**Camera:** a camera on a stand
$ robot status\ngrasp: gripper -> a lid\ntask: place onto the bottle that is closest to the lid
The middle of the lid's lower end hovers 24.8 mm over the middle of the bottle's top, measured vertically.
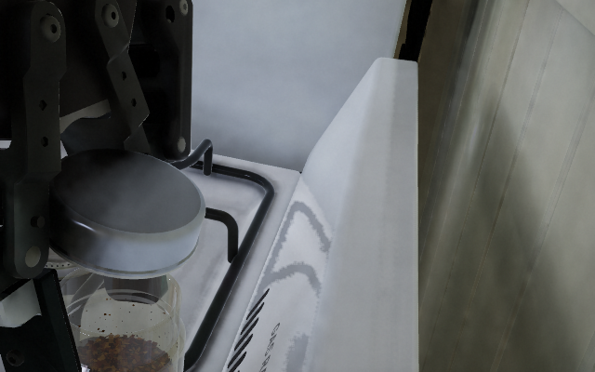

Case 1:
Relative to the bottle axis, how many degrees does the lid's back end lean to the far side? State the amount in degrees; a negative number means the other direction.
-5.1

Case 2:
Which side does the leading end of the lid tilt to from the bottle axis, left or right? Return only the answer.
left

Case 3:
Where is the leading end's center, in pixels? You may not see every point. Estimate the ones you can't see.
(120,226)

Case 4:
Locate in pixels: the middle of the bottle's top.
(118,294)

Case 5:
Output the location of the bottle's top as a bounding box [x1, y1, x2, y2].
[50, 258, 182, 337]

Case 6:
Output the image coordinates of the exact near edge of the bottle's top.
(117,338)

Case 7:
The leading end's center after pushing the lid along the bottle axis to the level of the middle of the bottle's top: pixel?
(119,294)
